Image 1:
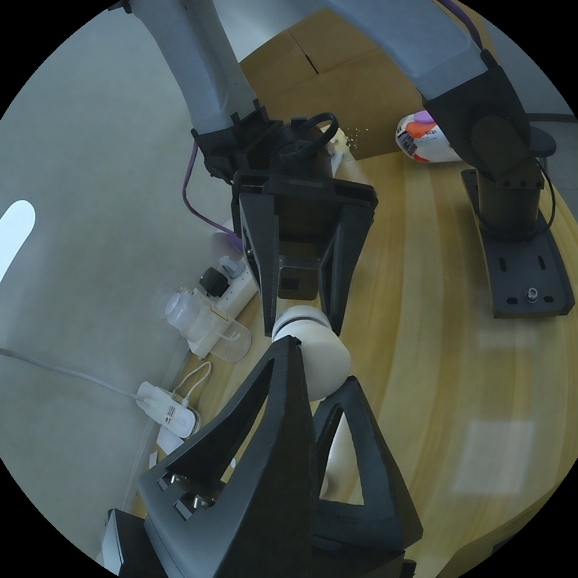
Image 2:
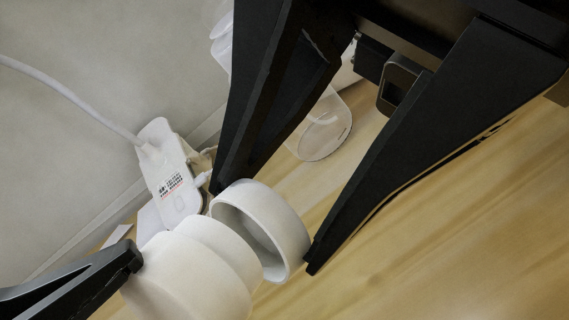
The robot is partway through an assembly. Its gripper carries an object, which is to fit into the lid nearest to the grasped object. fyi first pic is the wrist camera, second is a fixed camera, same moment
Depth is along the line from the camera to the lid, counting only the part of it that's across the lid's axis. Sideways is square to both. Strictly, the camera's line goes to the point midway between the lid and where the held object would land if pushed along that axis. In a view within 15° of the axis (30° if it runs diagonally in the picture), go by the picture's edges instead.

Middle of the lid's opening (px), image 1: (303, 341)
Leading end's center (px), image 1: (301, 345)
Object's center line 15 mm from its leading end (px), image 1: (309, 362)
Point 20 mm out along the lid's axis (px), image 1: (306, 365)
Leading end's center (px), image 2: (221, 252)
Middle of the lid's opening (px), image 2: (246, 242)
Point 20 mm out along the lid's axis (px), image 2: (197, 289)
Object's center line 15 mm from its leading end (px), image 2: (187, 292)
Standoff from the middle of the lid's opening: 9 mm
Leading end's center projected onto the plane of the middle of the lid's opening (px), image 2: (242, 233)
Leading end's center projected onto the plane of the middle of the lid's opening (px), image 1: (299, 335)
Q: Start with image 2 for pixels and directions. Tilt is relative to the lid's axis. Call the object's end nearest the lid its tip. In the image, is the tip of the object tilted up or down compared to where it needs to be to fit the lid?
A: up
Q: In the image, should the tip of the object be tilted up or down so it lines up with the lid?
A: down
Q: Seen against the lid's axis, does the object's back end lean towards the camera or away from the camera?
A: Towards
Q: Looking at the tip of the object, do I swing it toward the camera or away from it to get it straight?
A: Toward
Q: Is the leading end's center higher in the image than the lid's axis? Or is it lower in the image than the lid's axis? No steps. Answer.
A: Higher
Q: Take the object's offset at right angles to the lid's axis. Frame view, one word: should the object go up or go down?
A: down
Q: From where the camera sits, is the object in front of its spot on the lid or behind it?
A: in front
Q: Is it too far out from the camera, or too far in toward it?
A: Too far in toward the camera, 3 mm.
